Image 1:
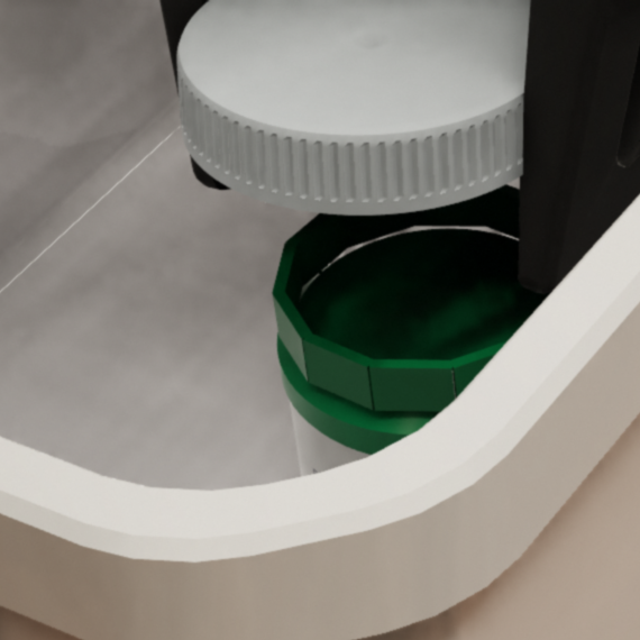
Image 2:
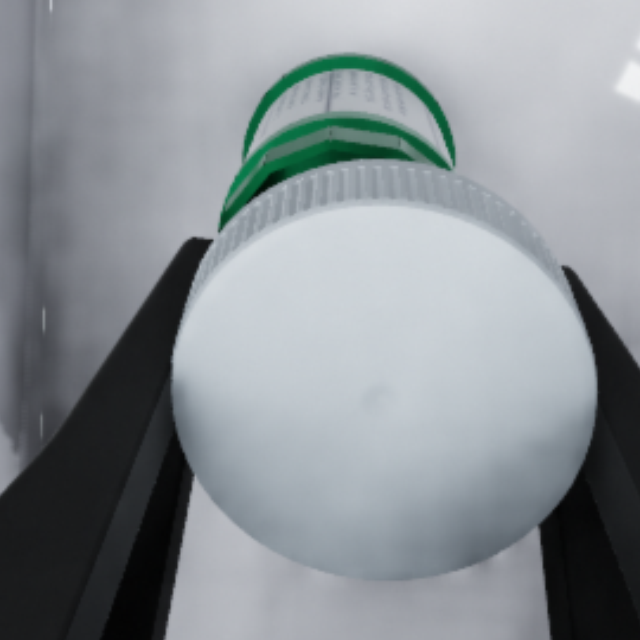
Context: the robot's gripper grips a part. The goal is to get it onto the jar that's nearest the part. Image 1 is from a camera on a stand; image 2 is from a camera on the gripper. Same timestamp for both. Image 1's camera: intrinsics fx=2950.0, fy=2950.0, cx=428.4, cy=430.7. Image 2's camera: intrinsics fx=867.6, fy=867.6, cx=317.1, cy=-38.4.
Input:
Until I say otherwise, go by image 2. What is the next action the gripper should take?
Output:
Swing the part's tail end 6° toward the viewer, pivoting on its leading end. Shift the part 4 mm to the left and 2 mm away from the viewer. Then guide it straight on.
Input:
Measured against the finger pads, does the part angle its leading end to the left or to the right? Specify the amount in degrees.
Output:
0°
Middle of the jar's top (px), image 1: (429, 268)
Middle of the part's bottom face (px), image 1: (373, 114)
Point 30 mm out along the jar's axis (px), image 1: (404, 43)
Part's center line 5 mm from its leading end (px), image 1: (371, 73)
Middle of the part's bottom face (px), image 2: (379, 342)
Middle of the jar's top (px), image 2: (346, 271)
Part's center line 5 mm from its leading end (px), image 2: (380, 374)
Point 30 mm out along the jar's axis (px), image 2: (343, 409)
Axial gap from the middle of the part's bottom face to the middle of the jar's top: 21 mm
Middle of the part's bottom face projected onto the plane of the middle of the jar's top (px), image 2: (374, 256)
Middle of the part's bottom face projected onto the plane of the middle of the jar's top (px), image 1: (391, 271)
